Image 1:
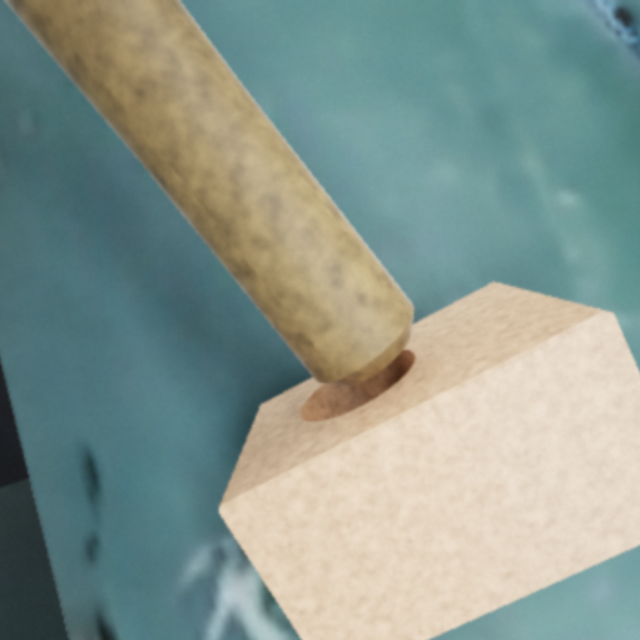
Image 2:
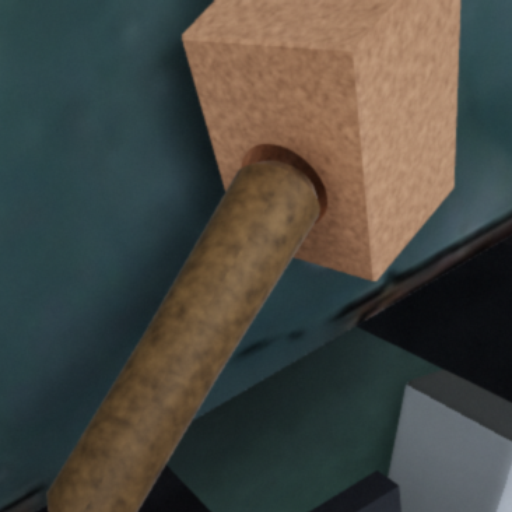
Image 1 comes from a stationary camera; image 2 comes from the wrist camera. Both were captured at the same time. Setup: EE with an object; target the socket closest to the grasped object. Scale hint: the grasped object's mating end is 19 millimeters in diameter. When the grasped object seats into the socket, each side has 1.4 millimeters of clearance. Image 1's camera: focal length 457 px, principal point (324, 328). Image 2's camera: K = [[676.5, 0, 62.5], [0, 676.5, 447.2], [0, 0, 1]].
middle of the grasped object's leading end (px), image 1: (374, 354)
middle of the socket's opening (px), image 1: (356, 383)
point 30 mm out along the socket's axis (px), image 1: (266, 223)
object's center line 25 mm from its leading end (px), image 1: (272, 227)
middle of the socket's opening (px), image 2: (282, 187)
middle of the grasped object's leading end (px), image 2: (283, 184)
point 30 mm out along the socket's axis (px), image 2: (196, 284)
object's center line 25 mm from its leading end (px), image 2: (223, 284)
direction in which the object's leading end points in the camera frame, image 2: [0.52, -0.85, 0.08]
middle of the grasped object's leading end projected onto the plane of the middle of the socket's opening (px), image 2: (294, 171)
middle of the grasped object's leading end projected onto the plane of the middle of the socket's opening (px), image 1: (385, 376)
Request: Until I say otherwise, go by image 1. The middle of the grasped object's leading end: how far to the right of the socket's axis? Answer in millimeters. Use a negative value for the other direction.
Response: 5
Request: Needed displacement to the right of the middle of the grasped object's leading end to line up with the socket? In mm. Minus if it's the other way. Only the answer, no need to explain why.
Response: -5
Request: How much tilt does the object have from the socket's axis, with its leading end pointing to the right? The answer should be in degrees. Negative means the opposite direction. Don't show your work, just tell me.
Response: 9.7
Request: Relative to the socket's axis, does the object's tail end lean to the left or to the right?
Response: left
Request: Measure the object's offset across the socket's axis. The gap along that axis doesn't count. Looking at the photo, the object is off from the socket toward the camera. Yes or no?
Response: Yes
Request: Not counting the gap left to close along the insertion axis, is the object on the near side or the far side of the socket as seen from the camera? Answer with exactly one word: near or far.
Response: near
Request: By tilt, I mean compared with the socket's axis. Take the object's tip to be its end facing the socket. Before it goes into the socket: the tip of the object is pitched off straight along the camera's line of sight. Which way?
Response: Away from the lens
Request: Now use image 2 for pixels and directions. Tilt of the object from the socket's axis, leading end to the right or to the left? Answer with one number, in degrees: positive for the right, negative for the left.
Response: -10.3
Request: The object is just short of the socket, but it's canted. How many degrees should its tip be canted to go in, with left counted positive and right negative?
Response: -10.3°
